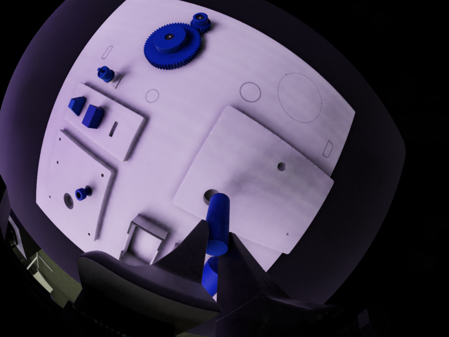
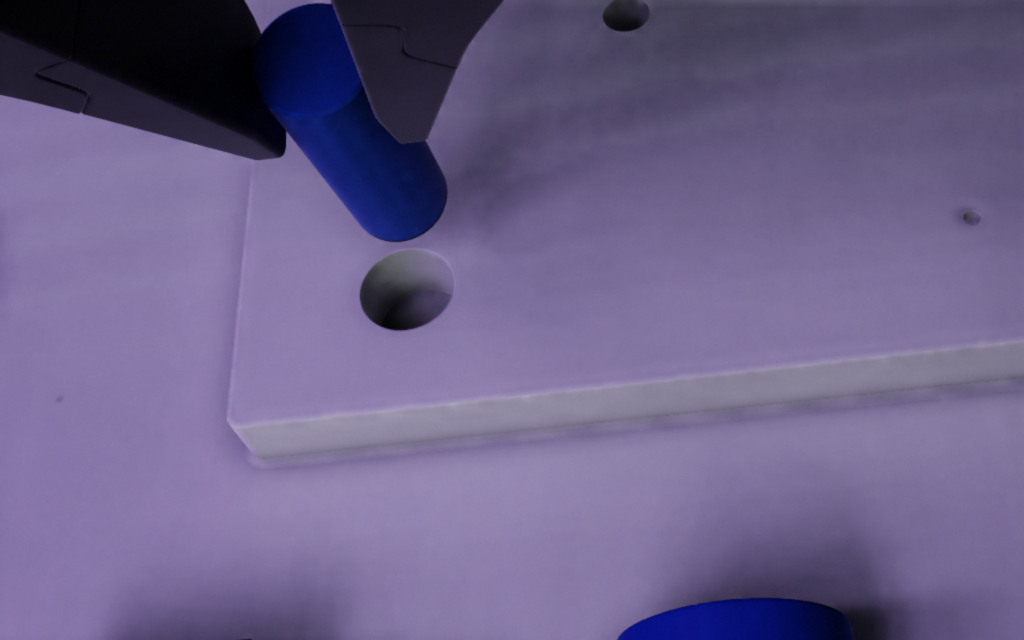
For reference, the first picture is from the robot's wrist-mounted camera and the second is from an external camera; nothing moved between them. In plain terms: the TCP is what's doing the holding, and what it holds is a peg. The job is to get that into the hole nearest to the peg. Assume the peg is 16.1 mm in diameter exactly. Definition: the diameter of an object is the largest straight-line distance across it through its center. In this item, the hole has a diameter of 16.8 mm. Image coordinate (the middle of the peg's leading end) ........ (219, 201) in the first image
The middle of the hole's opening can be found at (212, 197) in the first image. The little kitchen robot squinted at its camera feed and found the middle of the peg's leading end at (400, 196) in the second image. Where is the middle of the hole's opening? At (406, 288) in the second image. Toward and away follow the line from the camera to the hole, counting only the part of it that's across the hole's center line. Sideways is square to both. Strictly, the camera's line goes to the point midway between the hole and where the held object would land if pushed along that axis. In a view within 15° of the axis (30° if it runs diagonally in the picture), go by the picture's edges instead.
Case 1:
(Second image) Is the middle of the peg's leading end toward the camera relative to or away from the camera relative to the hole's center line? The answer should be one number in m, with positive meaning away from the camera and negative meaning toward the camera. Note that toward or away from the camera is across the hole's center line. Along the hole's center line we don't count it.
0.0043

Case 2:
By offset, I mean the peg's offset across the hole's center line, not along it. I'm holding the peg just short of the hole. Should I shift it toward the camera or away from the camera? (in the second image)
I should shift it toward the camera.

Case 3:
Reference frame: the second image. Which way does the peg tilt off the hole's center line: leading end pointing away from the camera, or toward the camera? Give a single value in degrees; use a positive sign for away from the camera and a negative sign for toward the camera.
15

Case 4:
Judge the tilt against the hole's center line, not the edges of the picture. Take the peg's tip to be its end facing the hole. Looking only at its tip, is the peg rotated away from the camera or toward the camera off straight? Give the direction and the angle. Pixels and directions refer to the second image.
Away from the camera, 15°

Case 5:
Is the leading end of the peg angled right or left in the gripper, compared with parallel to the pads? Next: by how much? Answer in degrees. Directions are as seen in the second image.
1 degree right
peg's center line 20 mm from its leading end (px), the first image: (218, 216)
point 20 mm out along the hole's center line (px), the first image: (213, 205)
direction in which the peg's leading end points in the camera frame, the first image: [0.04, -0.37, 0.93]
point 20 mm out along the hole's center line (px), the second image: (377, 221)
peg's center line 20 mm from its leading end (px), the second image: (369, 149)
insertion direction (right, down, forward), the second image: [0.16, 0.52, 0.84]
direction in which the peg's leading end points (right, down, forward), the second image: [0.14, 0.26, 0.96]
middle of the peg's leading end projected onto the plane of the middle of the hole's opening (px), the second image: (425, 259)
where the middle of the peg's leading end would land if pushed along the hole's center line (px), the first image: (218, 194)
